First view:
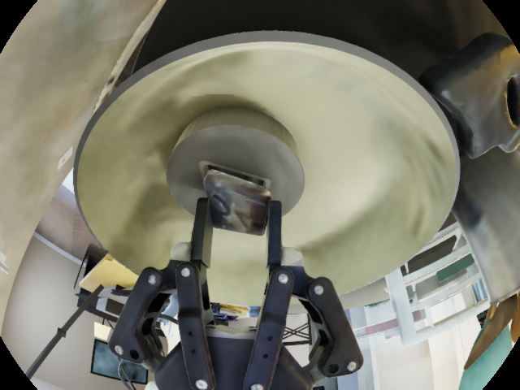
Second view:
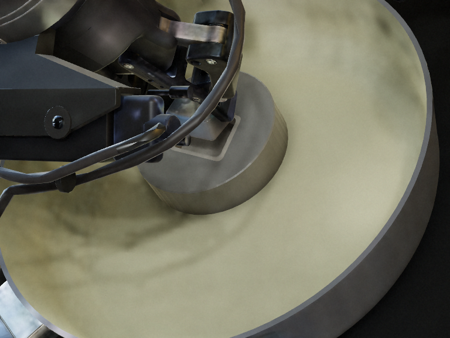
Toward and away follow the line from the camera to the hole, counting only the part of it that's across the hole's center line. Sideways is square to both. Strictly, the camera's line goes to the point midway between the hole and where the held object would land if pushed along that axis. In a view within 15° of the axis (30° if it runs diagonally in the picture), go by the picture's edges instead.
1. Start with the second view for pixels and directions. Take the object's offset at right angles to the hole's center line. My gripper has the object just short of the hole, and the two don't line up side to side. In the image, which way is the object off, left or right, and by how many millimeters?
Right, 2.2 mm
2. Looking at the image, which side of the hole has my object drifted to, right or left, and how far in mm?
Right, 2.2 mm
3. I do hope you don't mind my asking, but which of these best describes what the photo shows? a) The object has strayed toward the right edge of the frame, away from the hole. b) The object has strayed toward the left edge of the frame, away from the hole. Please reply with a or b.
a
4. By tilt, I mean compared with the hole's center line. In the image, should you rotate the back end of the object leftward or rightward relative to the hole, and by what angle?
Leftward, 13.2°
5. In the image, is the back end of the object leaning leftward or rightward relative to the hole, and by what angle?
Rightward, 13.2°
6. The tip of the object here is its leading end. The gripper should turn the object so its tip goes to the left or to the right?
So the tip goes to the right.
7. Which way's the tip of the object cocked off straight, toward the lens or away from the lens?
Toward
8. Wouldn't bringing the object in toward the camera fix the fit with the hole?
No
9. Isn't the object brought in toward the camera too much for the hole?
Yes
